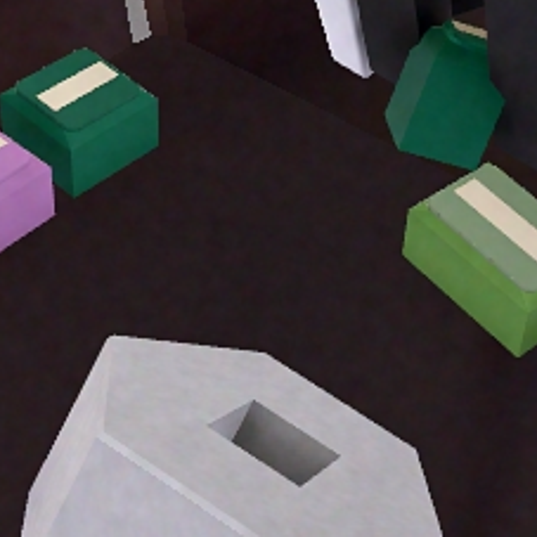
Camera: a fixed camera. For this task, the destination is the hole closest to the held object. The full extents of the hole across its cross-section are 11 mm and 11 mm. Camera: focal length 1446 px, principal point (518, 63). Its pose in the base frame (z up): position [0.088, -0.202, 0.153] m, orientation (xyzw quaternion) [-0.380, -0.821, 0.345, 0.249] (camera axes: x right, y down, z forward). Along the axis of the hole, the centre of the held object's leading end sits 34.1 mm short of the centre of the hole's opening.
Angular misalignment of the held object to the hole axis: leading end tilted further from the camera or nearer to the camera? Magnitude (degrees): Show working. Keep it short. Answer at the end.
Leading end at (429, 142)
10 mm back along its center line: (468, 48)
If it were straight, that would be at (477, 49)
The difference has a component of 2.0 px nearer to the camera
At about 1.32 px/mm, that's 2.0 / 1.32 = 1.5 mm
Its tail end leans asin(1.5 / 10) = 9° that way, so its leading end points further from the camera
So: 9° further
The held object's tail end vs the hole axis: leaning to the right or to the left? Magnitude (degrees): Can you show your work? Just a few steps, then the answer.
Leading end at (429, 142)
10 mm back along its center line: (468, 48)
If it were straight, that would be at (477, 49)
The difference has a component of 9.0 px to the left
At about 10.69 px/mm, that's 9.0 / 10.69 = 0.8 mm
Its tail end leans asin(0.8 / 10) = 5° that way, so its leading end points to the right
So: 5° left
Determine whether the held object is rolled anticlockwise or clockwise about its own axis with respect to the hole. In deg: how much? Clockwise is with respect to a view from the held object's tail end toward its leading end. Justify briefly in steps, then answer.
Across its leading end, its midline runs from (390, 131) to (466, 152)
Matched to the hole, that would run from (393, 123) to (464, 161)
So it's rolled about 35° anticlockwise
So: 35° anticlockwise
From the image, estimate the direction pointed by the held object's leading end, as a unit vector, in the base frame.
[0.44, 0.02, -0.90]
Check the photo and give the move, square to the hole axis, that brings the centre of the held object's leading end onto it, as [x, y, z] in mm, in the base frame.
[-1.4, -0.4, -1.0]
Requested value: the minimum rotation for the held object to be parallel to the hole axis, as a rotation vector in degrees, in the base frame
[-1, -10, -1]
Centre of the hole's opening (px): (275, 441)
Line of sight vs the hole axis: 66°
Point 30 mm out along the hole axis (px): (414, 178)
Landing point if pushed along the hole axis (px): (269, 446)
